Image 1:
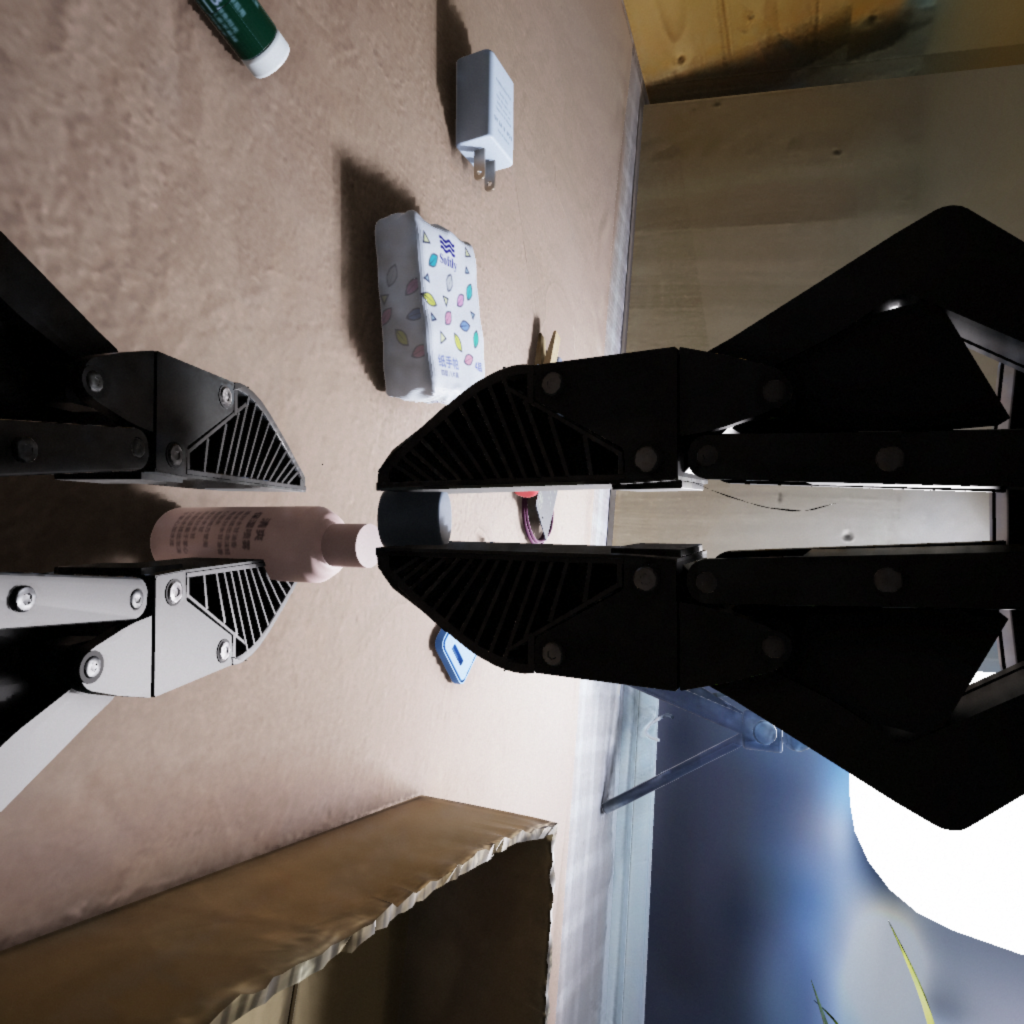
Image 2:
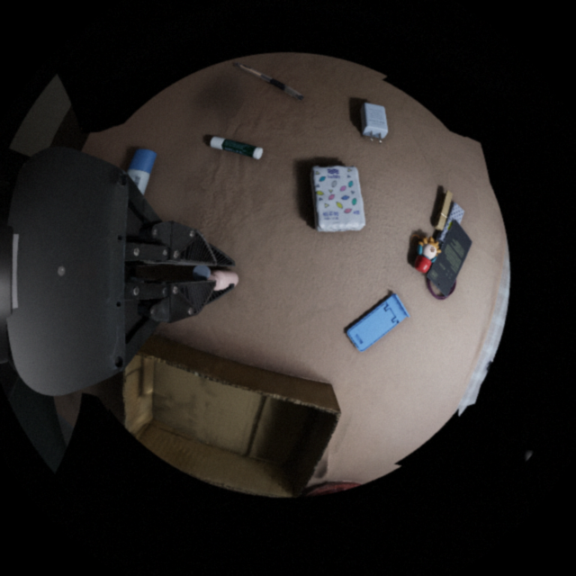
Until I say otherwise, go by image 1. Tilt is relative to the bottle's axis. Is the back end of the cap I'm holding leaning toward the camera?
No.
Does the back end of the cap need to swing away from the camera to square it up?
No
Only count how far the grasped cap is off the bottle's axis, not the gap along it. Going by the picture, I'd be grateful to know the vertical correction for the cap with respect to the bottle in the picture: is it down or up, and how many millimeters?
Down, 6.9 mm
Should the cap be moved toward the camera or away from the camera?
away from the camera
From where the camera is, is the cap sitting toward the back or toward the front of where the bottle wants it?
front
